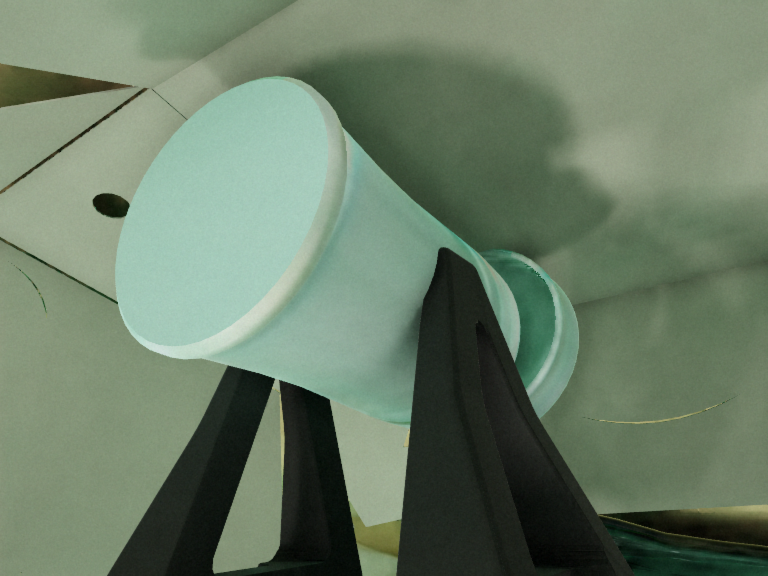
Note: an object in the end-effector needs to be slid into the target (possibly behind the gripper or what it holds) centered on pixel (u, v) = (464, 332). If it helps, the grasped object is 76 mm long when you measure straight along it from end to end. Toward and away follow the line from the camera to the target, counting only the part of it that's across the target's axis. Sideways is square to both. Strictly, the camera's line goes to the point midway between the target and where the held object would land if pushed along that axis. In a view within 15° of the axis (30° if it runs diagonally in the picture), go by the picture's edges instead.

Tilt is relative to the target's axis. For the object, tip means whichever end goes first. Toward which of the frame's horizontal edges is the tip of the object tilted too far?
Toward the top edge
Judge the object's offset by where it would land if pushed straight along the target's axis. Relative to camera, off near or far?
Far
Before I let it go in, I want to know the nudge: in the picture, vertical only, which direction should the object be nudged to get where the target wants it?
Up
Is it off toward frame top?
No
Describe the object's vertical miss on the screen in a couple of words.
Too far down
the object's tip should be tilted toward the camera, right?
yes
